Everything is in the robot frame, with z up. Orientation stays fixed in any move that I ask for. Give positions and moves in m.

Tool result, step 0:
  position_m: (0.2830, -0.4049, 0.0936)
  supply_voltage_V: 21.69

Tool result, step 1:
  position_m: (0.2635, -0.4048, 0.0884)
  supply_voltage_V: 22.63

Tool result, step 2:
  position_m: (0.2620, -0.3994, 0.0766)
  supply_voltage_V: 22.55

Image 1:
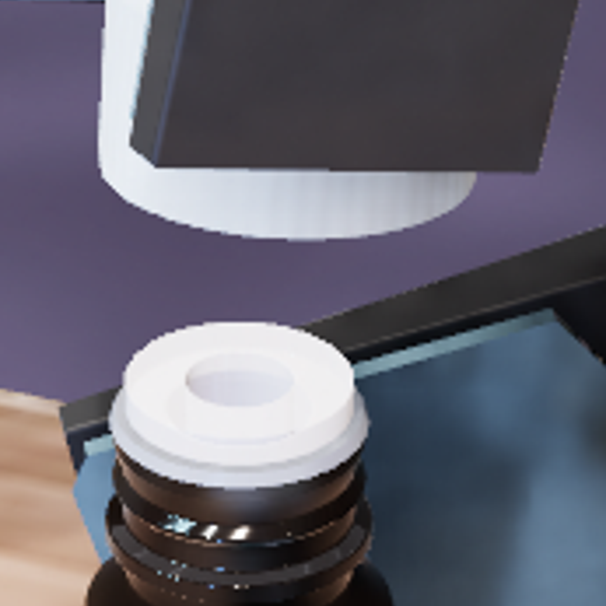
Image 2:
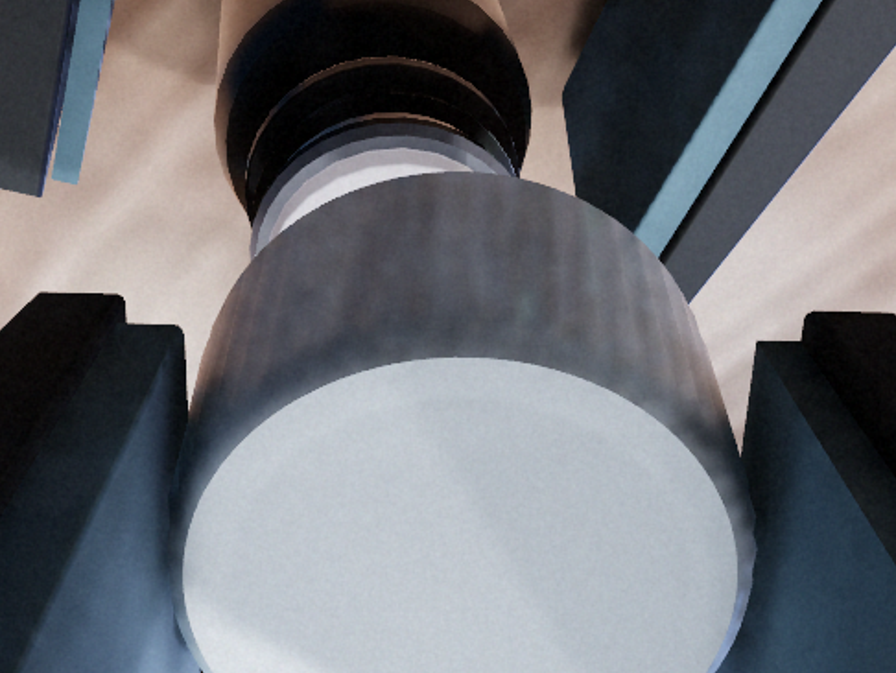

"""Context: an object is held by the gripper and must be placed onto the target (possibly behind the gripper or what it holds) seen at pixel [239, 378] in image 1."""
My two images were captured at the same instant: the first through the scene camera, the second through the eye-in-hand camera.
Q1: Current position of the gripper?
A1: (0.2620, -0.3994, 0.0766)

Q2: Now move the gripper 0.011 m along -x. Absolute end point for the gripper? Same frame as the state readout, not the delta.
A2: (0.2510, -0.3994, 0.0766)

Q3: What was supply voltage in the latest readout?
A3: 22.55 V

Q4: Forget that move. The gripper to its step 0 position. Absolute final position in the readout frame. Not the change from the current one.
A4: (0.2830, -0.4049, 0.0936)
